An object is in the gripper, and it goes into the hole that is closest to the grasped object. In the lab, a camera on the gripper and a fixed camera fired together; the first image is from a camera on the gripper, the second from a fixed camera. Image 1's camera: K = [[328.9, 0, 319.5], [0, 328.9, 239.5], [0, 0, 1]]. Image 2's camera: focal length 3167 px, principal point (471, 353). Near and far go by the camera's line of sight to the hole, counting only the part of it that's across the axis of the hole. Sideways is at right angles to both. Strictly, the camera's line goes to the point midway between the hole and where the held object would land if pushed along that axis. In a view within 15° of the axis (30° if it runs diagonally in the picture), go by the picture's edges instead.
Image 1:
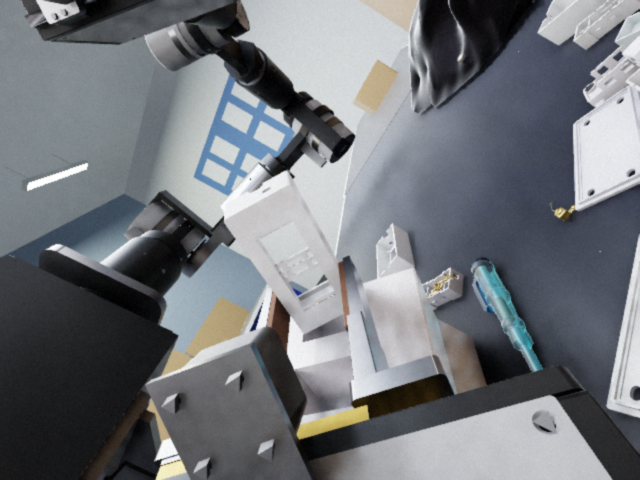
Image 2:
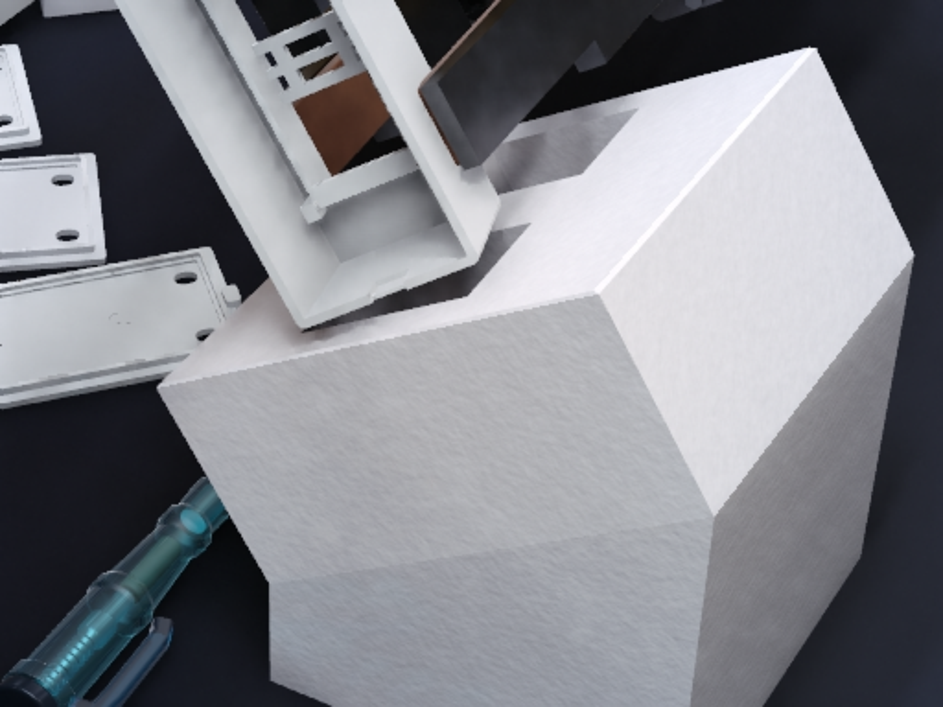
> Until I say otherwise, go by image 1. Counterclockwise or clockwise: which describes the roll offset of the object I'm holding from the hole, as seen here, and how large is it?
Counterclockwise, 18°.
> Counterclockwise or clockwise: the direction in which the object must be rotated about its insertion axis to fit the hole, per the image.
clockwise
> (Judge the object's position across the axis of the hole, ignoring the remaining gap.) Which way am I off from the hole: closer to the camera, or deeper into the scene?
Deeper into the scene.
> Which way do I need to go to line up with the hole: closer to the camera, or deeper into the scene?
Closer to the camera.
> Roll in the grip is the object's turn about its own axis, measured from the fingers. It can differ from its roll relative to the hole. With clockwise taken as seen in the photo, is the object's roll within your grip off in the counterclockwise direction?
Yes
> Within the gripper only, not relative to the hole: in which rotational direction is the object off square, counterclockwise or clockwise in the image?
Counterclockwise
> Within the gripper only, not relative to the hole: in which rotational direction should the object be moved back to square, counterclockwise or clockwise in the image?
Clockwise
